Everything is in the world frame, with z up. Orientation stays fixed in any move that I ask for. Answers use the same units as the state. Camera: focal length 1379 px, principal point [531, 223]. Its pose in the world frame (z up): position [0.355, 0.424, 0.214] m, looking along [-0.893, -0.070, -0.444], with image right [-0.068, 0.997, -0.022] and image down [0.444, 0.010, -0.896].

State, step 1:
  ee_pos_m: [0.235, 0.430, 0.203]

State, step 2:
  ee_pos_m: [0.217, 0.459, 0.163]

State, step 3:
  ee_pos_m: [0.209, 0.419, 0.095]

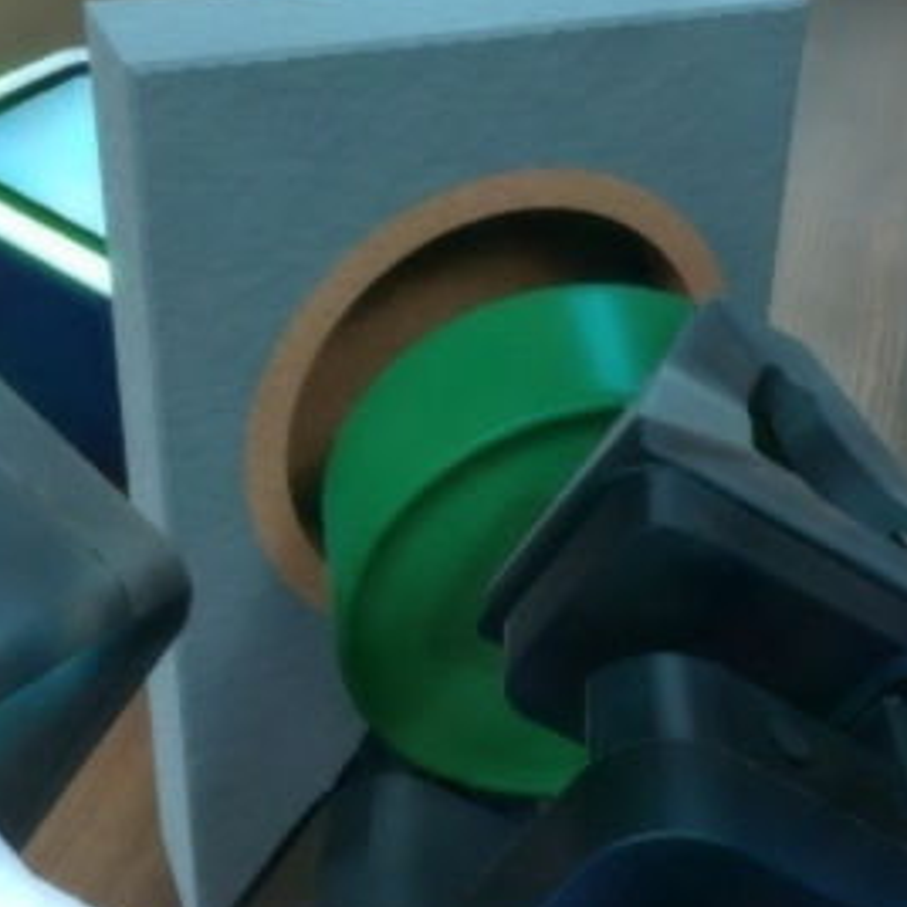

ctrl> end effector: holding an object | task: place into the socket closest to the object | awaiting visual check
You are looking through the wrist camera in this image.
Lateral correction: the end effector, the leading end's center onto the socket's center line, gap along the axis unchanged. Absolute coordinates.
[0.209, 0.419, 0.095]

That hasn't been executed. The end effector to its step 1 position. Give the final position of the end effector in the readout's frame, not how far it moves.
[0.235, 0.430, 0.203]
